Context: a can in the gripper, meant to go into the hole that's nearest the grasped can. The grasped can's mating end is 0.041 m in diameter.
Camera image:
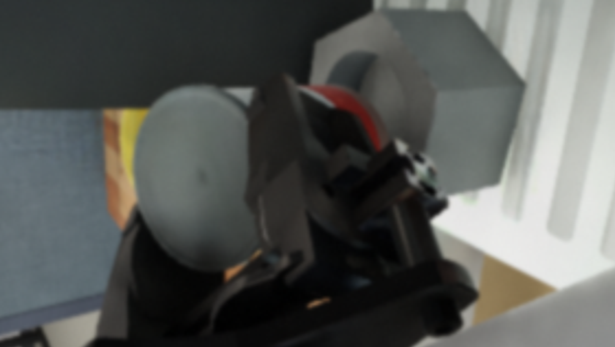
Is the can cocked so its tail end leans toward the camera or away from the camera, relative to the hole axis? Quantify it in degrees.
23° toward
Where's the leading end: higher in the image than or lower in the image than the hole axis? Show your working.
Leading end at (331, 149), hole at (360, 115)
Gap along the axis ≈ 14.0 mm
Pushed straight in, it lands at (365, 145)
Its miss has a component of 29.9 px down in the image
Scale that way ≈ 3.03 px/mm
Offset = 29.9 / 3.03 = 9.9 mm
=> lower
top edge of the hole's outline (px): (352, 51)
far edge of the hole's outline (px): (322, 121)
